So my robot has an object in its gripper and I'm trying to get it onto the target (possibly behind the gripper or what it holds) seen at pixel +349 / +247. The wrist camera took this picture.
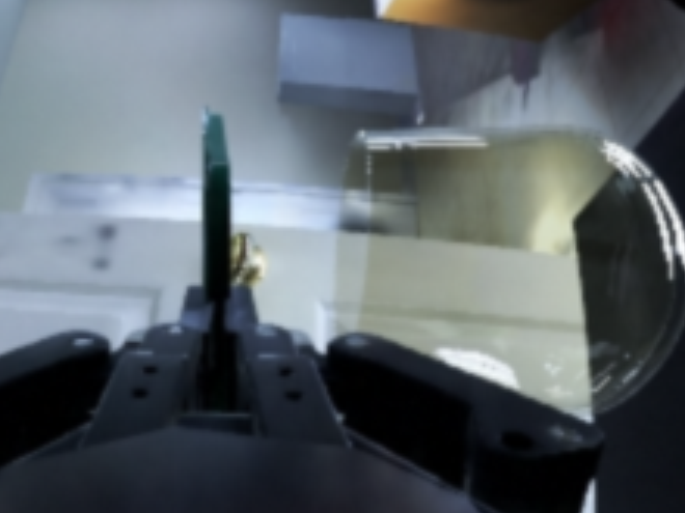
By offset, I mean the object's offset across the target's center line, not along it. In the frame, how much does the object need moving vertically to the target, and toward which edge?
9.5 mm, toward the top edge
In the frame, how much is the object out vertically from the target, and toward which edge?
9.5 mm, toward the bottom edge
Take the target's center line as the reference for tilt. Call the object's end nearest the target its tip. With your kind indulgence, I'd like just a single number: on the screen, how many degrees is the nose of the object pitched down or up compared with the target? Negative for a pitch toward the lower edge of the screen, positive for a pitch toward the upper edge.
+4°
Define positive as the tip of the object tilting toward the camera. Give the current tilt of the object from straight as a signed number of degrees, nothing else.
-4
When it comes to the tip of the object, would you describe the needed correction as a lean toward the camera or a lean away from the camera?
Toward
